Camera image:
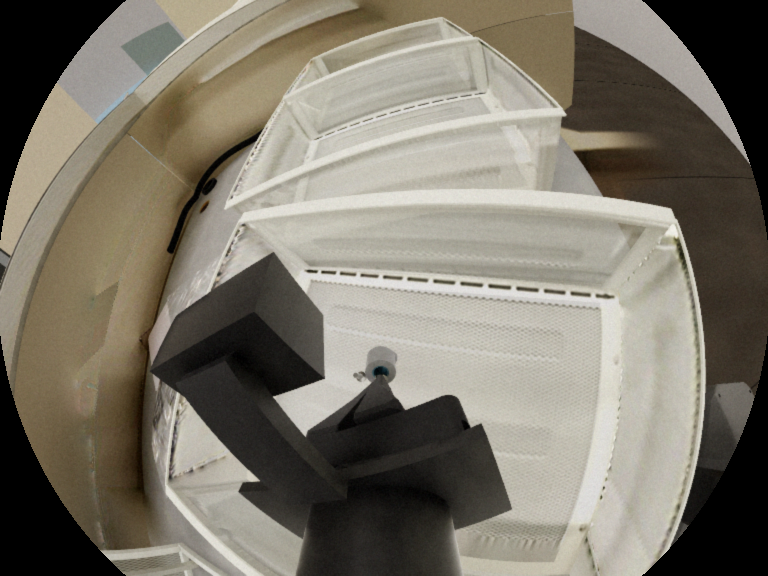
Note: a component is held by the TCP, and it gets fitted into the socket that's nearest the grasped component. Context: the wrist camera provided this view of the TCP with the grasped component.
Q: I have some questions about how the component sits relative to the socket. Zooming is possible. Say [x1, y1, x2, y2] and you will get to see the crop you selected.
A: [340, 320, 440, 420]
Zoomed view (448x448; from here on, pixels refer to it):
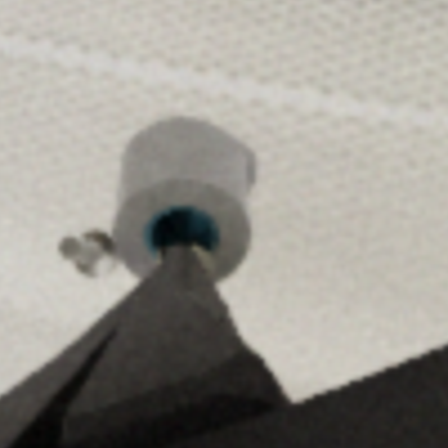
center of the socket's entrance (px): (181, 237)
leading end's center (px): (185, 258)
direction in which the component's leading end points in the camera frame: [0.00, -0.25, 0.97]
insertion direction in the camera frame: [0.00, -0.26, 0.97]
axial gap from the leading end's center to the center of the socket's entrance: 2.2 mm
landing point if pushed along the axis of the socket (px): (185, 250)

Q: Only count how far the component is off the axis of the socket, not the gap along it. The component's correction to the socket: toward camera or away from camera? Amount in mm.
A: Toward camera, 2.7 mm.

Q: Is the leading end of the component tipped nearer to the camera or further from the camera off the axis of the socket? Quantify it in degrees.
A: Hard to tell from this view: somewhere between 27° nearer and 9° further. A closer look or another angle would help.

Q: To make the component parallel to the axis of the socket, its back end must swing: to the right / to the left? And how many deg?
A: Unclear from this view: probably between 19° left and 17° right. I'd look again from closer, or from another side.
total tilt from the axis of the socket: 1°
